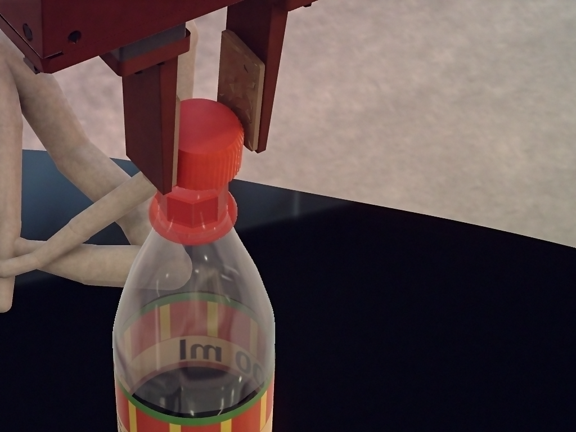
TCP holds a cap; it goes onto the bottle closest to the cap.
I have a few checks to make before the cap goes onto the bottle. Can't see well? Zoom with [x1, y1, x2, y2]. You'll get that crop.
[130, 110, 260, 240]
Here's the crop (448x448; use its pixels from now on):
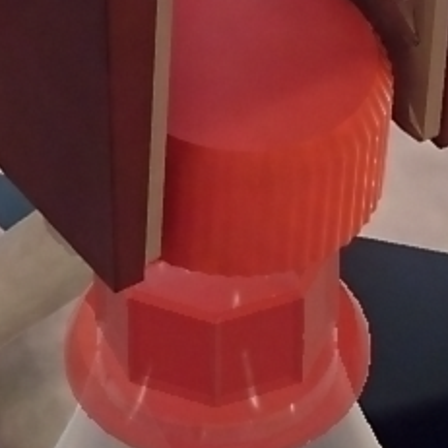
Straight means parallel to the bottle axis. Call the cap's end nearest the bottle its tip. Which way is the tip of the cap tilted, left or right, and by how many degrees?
Left, 2.7 degrees
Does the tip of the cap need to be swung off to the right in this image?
Yes.
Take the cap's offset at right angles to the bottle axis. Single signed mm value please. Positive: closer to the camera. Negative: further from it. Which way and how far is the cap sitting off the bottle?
2.4
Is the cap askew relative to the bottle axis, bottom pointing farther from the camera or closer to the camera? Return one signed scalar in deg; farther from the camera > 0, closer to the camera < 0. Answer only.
+1.5
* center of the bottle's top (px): [216, 235]
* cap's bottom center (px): [234, 167]
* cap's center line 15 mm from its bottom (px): [240, 60]
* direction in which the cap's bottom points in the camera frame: [-0.08, 0.68, 0.73]
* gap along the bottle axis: 12.0 mm
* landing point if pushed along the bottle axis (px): [234, 252]
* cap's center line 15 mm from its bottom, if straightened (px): [233, 57]
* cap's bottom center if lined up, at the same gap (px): [215, 151]
